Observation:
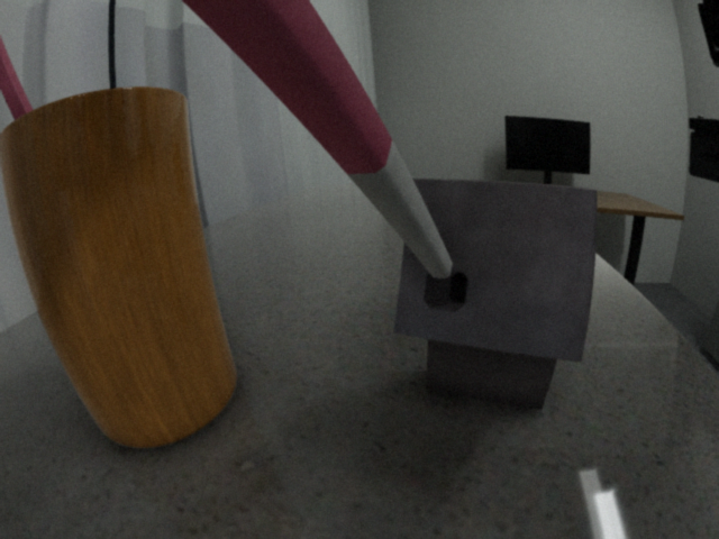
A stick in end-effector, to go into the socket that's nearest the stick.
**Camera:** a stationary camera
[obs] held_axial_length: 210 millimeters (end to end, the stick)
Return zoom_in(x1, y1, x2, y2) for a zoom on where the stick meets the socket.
zoom_in(390, 200, 510, 320)
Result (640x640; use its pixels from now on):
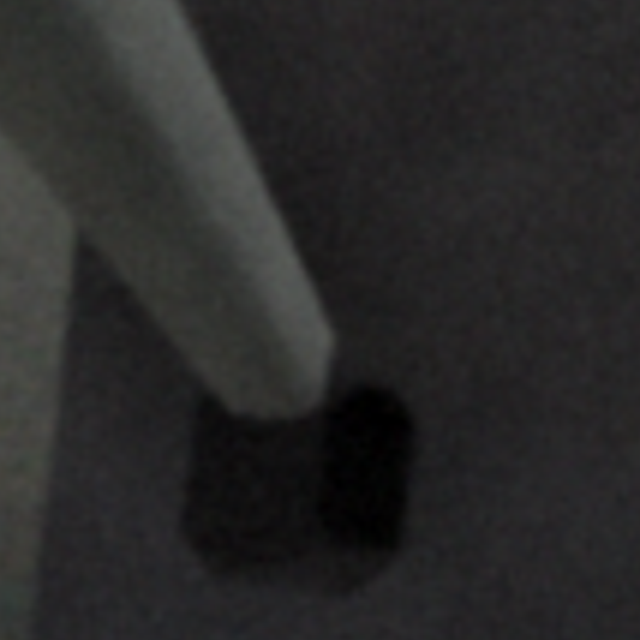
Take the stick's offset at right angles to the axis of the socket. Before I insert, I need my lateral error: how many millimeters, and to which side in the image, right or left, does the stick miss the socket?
2.4 mm, right
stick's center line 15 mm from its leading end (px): (185, 221)
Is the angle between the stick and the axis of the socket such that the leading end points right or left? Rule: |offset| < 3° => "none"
none
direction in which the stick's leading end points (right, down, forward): [0.42, 0.32, 0.85]
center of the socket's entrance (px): (295, 476)
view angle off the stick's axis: 22.3°
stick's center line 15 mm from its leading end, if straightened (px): (174, 347)
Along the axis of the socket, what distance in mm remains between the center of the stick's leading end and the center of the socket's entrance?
Can't tell exactly when looking along the axis: probably 7 to 18 mm. A look from the side would settle it.
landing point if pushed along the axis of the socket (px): (343, 384)
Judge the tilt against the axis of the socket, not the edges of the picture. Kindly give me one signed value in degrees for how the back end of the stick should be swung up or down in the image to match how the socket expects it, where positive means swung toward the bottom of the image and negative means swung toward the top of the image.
+16.1°
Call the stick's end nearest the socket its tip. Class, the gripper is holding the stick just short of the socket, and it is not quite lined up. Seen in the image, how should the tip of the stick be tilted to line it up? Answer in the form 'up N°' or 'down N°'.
up 16.1°
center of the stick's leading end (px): (277, 369)
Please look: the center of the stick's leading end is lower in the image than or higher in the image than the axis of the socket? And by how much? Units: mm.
4.4 mm higher
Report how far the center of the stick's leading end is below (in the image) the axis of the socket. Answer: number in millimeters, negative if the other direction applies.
-4.4
